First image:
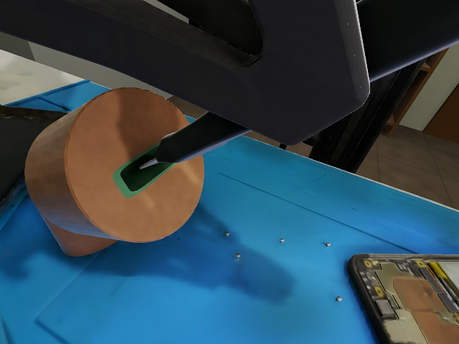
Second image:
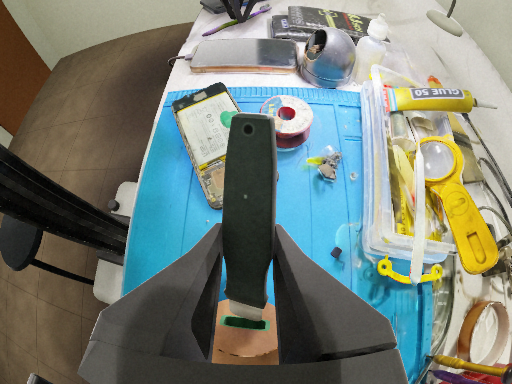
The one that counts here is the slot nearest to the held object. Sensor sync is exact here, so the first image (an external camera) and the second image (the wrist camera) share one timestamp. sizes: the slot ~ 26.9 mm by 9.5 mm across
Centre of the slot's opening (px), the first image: [152, 164]
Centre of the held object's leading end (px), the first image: [160, 161]
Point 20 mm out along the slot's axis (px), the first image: [189, 157]
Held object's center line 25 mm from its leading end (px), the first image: [202, 138]
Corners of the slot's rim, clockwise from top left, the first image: [117, 171], [169, 138], [180, 158], [132, 194]
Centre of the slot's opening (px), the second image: [244, 322]
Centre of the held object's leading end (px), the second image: [245, 317]
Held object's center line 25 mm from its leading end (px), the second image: [246, 292]
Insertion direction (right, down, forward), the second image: [-0.06, 0.98, 0.20]
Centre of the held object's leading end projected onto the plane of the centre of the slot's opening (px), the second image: [244, 323]
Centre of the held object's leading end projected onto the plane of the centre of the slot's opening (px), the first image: [152, 162]
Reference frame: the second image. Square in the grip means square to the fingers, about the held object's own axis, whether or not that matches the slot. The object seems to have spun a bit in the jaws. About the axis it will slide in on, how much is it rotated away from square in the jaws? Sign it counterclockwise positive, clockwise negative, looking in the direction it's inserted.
-19.8°
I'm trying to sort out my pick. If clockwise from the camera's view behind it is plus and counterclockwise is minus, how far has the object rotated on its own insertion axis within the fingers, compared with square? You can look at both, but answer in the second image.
19.8°
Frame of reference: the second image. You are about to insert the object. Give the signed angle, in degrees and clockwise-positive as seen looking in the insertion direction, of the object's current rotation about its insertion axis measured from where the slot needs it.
+12.7°
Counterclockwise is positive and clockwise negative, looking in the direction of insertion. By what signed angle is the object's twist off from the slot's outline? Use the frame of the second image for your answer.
-12.7°
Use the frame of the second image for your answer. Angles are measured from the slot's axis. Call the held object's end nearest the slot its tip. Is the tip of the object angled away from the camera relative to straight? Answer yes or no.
yes
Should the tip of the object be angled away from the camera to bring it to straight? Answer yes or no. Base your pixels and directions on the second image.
no
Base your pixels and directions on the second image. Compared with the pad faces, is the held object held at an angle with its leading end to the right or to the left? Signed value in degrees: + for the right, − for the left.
-1.2
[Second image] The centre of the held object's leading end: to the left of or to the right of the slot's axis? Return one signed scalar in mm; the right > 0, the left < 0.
0.0
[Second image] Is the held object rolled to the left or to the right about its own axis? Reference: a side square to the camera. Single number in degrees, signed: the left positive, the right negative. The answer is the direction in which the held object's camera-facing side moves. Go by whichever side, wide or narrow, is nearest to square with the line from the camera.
+19.6
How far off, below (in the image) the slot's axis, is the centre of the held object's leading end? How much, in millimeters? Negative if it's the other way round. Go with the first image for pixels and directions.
-0.5
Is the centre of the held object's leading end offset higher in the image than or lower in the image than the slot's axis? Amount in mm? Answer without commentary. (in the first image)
0.5 mm higher
